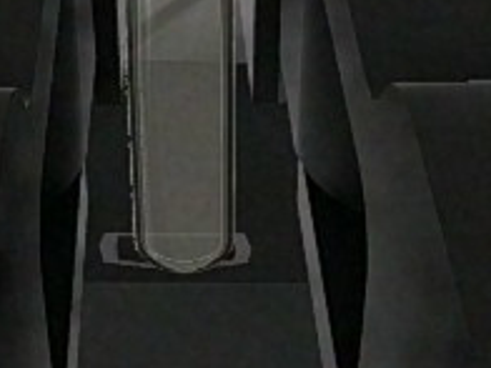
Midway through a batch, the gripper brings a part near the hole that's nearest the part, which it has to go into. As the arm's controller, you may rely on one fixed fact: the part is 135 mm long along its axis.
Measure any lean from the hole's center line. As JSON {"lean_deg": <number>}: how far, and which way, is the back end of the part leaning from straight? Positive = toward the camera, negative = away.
{"lean_deg": 4.7}
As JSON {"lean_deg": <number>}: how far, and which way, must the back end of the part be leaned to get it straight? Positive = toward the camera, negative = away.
{"lean_deg": -4.7}
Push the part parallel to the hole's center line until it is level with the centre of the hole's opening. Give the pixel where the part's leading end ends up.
(185, 275)
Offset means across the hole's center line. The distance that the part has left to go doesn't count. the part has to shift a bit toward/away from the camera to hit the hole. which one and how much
away, 4 mm
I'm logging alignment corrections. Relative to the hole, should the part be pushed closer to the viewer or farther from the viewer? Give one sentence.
It should be pushed farther from the viewer.
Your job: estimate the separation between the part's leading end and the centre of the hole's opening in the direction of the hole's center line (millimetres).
1 mm
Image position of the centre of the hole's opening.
(175, 250)
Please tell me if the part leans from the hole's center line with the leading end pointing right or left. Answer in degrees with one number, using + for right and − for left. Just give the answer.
1.2
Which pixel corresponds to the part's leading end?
(185, 272)
